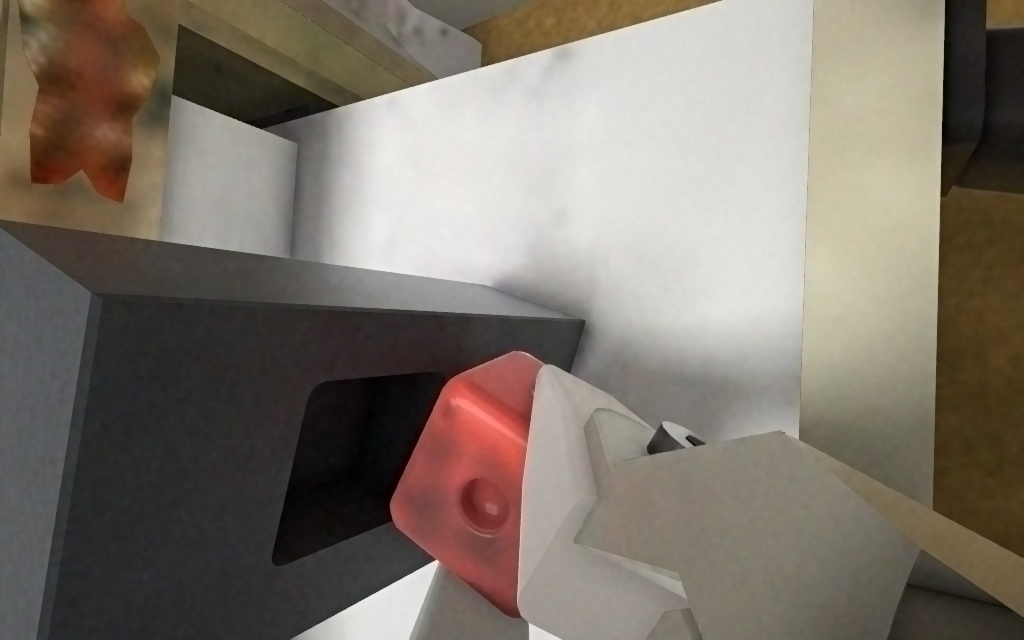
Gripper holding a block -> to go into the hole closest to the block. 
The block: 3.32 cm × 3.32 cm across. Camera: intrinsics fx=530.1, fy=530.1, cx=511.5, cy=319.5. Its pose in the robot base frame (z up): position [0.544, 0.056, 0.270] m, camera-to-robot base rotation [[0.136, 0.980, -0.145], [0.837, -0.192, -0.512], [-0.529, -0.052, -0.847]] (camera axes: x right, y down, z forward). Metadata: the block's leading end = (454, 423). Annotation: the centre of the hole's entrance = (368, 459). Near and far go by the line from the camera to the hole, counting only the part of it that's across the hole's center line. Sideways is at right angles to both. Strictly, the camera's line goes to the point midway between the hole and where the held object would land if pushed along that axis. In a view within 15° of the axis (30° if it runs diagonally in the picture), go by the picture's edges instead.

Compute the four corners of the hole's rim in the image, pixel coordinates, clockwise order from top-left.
(311, 382), (448, 370), (409, 513), (268, 571)
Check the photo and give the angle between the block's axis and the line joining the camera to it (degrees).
73.9
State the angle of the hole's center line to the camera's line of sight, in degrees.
52.2
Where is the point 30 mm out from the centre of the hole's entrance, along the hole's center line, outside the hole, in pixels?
(490, 540)
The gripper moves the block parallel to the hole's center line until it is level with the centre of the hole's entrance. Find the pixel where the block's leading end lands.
(431, 410)
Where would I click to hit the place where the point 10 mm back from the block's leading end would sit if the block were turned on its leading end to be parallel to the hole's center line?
(491, 443)
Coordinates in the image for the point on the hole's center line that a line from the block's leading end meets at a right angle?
(391, 474)
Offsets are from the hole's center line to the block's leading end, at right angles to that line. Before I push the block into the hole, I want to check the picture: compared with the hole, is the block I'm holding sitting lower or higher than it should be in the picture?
higher
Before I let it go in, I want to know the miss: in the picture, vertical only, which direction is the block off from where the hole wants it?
Up
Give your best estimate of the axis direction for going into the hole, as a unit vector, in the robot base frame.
[-0.48, -0.88, 0.00]
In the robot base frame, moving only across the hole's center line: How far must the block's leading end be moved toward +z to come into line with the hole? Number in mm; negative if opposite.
14.9
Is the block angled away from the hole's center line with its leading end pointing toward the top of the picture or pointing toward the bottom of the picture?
Up
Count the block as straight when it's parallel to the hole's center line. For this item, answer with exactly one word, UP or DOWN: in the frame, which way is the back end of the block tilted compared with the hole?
DOWN
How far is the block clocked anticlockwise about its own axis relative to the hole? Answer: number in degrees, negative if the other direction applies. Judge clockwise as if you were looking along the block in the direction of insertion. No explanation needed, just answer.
3.3
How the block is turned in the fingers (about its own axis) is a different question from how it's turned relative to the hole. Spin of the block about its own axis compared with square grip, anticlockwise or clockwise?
Anticlockwise
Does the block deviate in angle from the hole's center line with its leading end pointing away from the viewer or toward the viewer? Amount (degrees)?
16.5° toward
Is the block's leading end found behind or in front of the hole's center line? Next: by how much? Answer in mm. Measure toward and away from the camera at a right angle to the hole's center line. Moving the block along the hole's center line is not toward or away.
9.4 mm behind
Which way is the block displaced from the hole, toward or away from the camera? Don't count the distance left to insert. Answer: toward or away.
away
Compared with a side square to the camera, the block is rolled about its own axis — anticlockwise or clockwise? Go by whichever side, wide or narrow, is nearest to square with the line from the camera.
Anticlockwise
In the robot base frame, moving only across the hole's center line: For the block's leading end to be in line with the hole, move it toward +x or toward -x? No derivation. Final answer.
+x
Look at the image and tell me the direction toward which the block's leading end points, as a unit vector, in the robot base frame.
[-0.64, -0.74, 0.21]
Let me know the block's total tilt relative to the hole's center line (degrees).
17.2
